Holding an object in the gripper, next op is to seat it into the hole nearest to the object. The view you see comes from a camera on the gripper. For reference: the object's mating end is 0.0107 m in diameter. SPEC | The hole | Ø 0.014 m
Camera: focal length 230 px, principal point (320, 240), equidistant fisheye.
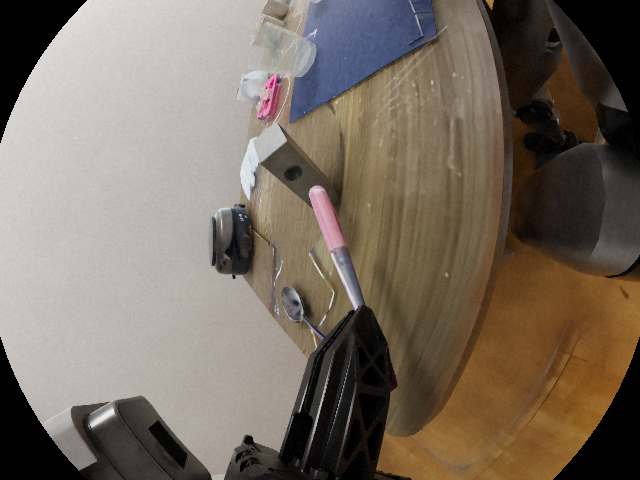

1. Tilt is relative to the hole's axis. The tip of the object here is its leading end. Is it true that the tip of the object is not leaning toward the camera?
No
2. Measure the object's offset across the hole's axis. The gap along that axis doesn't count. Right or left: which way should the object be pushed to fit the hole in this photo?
It should be pushed to the left.
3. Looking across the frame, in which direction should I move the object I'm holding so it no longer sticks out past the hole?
To the left.
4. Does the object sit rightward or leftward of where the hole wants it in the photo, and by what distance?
Rightward, 8 mm
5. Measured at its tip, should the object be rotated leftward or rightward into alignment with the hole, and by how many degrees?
Leftward, 6°
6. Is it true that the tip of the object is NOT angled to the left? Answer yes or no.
yes
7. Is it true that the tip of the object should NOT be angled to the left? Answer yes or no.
no
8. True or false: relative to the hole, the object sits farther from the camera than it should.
False
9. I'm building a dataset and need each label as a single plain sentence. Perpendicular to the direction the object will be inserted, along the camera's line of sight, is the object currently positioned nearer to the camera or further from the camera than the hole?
It is positioned nearer to the camera.
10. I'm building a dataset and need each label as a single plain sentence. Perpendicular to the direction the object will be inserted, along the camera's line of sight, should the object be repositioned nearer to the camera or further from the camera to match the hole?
It should be repositioned further from the camera.
